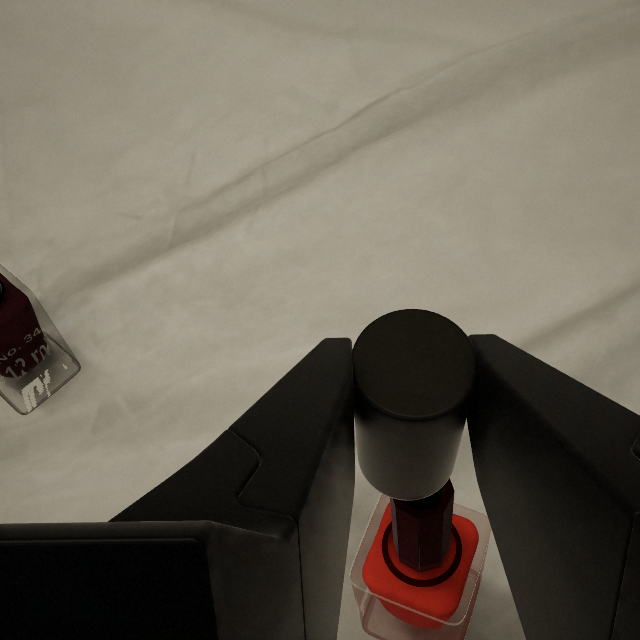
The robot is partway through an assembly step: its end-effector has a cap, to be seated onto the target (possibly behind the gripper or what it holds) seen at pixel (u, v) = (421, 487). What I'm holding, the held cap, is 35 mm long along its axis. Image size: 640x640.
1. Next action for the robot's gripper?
Swing the cap's top 3° left and 7° to the far side, pivoting on its leading end. Move the cap 3 mm right and 3 mm to the far side. Then push it straight on.
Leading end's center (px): (406, 453)
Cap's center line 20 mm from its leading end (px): (409, 406)
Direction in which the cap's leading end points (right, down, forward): [0.07, 0.51, 0.86]
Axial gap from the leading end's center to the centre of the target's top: 20 mm
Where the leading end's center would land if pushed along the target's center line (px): (407, 499)
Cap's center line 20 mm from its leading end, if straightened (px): (403, 392)
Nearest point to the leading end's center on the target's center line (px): (421, 439)
